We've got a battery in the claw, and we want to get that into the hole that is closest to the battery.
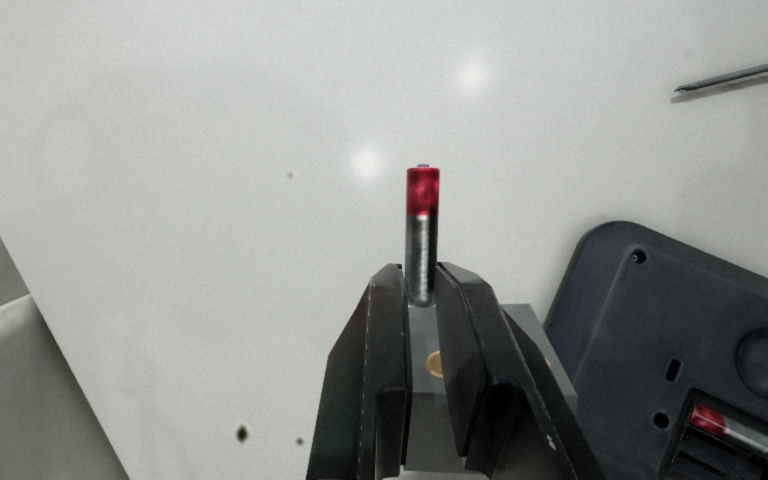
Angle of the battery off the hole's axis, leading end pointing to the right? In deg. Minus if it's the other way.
-6
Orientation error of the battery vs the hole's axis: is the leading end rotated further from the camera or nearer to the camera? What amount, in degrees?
14 degrees nearer
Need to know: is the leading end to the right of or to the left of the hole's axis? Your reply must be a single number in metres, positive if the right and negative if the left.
-0.007
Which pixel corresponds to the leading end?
(419,304)
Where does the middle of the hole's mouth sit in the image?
(445,363)
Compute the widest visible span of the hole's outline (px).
33
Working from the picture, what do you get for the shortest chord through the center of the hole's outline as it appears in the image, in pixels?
22
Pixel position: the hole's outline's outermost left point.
(428,363)
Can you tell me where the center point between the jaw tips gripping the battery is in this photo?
(420,268)
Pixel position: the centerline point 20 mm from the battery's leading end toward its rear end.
(421,243)
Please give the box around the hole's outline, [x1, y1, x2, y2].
[428, 352, 461, 375]
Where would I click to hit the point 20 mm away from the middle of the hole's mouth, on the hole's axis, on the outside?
(441,314)
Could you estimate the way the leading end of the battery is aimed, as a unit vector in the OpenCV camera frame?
[-0.01, 0.99, 0.12]
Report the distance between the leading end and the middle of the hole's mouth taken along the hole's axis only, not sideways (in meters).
0.025
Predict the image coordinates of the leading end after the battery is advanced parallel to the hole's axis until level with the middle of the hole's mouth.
(425,366)
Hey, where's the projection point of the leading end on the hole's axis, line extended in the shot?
(441,301)
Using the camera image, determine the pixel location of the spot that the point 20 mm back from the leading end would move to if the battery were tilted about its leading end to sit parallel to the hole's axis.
(414,247)
